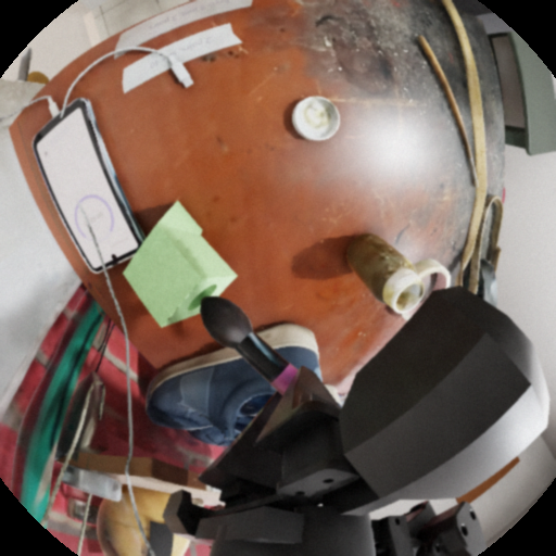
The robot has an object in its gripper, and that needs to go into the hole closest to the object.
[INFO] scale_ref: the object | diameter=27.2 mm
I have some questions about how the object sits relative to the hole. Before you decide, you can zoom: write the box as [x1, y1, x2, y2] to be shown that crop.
[160, 260, 320, 420]
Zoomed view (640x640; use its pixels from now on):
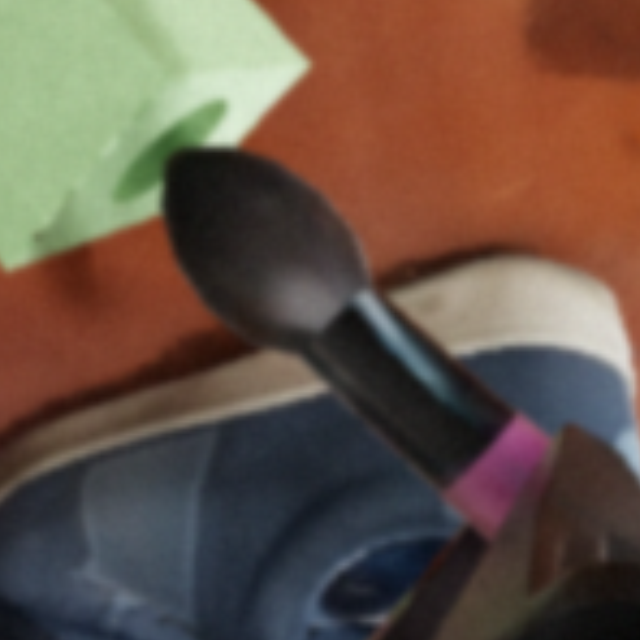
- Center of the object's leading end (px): (175, 158)
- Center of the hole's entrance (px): (170, 152)
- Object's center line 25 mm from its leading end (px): (275, 261)
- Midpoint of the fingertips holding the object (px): (545, 473)
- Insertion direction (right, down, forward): [-0.69, -0.72, 0.09]
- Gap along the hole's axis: 0.39 cm
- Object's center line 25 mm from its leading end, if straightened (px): (273, 268)
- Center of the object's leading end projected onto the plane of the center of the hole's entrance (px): (161, 141)

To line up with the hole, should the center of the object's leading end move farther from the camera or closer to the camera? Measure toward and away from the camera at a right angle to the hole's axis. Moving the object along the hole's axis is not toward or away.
Farther

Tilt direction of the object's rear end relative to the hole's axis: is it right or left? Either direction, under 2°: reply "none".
Right

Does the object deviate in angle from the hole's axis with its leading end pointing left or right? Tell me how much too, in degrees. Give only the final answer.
2° left

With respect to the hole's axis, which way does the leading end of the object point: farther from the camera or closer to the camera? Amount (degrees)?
8° farther

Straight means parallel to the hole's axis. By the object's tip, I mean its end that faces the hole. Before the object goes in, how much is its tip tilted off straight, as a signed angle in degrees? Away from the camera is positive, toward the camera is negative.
+8°
